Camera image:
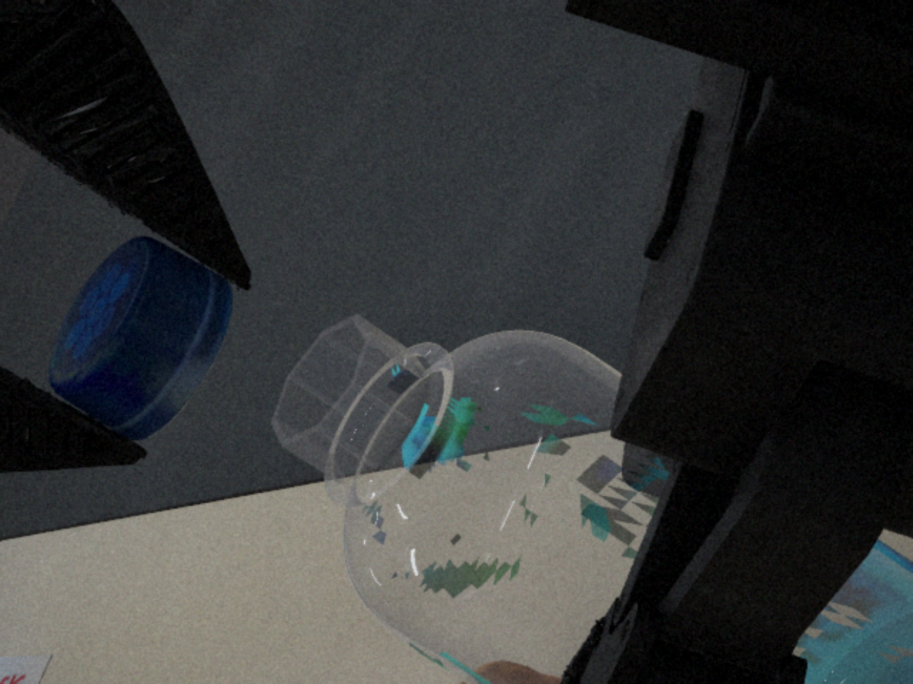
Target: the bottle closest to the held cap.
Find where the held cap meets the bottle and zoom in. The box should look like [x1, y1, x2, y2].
[0, 130, 500, 630]
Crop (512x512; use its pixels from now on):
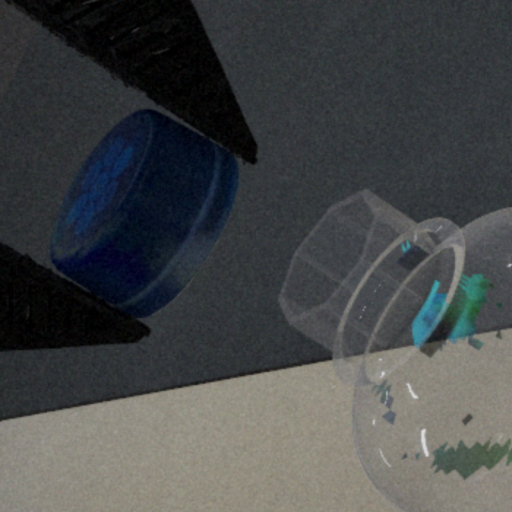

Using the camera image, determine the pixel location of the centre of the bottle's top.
[328, 255]

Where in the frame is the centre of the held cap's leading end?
[183, 235]

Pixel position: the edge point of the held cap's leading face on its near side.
[210, 254]

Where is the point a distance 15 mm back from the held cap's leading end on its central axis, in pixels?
[107, 190]

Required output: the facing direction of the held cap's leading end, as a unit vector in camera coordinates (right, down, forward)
[0.77, 0.49, 0.42]

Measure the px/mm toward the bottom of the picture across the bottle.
6.1

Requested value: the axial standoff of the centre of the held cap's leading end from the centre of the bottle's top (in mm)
19.8 mm

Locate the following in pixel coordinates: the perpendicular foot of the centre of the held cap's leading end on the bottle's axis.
[234, 193]

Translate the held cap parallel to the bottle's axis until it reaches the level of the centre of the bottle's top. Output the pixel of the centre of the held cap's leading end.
[276, 296]

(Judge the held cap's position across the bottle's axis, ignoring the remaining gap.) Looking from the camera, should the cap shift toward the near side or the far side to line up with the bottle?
Near side

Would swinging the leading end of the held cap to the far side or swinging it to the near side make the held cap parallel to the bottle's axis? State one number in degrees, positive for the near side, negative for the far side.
-1

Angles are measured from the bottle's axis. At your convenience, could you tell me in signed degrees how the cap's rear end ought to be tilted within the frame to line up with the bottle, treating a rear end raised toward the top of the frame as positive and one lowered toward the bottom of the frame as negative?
+2°

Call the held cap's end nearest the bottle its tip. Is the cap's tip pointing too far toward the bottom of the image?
No
